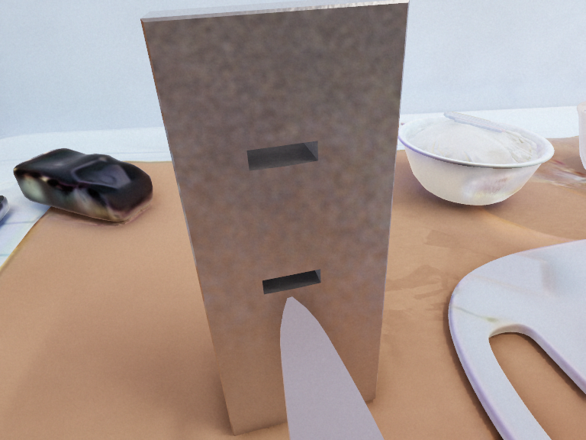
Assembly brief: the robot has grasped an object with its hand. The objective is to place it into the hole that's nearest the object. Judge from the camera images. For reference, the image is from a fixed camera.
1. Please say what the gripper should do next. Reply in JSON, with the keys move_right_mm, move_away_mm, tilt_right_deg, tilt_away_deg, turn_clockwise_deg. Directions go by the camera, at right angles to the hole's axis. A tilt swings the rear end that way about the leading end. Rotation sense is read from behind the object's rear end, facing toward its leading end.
{"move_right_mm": 2.3, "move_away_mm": 6.7, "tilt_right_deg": 1, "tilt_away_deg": -3, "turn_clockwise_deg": -11}

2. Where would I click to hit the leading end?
(290, 298)

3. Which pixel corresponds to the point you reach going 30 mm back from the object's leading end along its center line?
(322, 395)

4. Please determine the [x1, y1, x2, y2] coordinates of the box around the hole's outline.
[262, 269, 320, 295]

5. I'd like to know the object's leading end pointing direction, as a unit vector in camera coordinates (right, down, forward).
[-0.24, -0.54, 0.81]

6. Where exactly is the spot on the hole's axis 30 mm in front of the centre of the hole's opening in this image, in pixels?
(321, 356)

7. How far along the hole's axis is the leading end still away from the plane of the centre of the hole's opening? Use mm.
14 mm

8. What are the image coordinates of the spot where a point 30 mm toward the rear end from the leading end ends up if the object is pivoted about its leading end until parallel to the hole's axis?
(323, 390)

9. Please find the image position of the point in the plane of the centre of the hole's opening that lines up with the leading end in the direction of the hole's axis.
(279, 268)
